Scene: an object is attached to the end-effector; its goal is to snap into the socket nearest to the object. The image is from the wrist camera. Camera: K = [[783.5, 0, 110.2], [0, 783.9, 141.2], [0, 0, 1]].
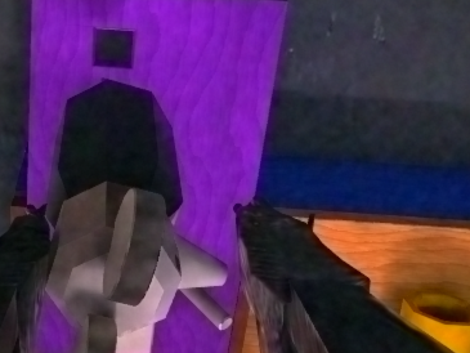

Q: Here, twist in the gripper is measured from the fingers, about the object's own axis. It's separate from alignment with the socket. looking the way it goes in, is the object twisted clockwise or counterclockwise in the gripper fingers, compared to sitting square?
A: clockwise

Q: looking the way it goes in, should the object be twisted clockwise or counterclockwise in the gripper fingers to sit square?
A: counterclockwise

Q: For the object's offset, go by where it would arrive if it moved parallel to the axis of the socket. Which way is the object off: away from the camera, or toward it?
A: away

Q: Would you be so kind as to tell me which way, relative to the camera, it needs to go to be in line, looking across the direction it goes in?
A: Toward the camera

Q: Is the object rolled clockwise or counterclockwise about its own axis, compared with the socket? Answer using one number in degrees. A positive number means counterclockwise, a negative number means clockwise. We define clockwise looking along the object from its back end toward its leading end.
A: -12

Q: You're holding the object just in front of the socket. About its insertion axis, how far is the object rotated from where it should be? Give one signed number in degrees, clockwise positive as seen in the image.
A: +12°

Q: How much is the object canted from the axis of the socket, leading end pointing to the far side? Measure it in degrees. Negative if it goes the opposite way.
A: -1

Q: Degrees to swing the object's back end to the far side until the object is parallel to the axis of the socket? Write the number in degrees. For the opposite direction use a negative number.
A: -1

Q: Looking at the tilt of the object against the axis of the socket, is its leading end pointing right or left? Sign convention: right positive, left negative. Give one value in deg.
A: -1

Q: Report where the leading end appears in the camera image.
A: (114, 93)

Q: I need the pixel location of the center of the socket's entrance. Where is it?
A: (114, 49)

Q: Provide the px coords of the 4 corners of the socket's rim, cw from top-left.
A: (95, 28), (135, 31), (132, 69), (93, 66)

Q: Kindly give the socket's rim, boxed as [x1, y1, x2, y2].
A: [93, 28, 135, 69]

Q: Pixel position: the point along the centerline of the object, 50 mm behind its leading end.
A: (113, 187)

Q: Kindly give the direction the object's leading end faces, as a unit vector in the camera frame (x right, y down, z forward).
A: [0.01, -0.45, 0.89]

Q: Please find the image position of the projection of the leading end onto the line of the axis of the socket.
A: (112, 80)

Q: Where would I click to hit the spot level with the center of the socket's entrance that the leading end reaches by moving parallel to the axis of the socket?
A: (115, 60)
